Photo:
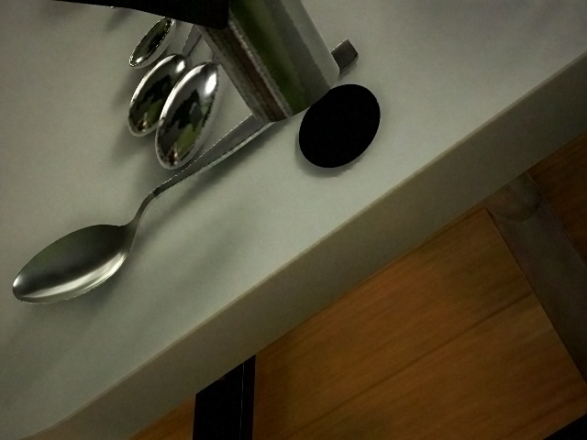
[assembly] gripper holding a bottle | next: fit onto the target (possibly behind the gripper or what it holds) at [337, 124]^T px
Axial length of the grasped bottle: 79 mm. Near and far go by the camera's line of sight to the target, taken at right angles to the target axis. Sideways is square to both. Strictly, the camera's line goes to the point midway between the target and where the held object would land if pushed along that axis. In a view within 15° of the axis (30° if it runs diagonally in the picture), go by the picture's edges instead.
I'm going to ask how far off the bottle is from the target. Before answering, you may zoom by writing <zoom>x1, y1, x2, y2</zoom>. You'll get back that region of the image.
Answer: <zoom>160, 0, 460, 300</zoom>
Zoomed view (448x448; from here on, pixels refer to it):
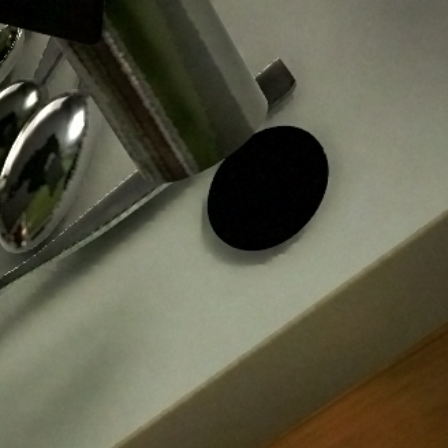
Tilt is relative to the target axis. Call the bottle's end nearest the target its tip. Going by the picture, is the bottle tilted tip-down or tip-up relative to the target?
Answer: tip-down
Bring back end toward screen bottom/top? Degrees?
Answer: Toward screen bottom, 15°
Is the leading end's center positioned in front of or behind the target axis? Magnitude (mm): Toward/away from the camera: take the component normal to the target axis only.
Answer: 1.6 mm in front
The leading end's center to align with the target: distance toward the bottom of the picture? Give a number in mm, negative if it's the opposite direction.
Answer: -1.2
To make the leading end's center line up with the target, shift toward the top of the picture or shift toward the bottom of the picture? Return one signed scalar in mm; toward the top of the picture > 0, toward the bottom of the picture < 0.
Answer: 1.2
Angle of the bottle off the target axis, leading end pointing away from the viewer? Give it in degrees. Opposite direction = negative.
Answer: -20
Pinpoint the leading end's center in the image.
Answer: (203, 136)
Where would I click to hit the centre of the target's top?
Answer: (265, 186)
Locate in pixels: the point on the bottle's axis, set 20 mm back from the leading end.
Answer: (158, 62)
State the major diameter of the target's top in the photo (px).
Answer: 138
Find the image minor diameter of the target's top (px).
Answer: 101
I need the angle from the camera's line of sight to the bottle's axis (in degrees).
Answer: 67
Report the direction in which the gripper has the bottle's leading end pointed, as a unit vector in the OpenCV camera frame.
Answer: [0.48, 0.72, 0.50]
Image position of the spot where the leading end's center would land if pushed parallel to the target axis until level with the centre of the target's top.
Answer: (265, 193)
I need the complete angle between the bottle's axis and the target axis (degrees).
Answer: 25
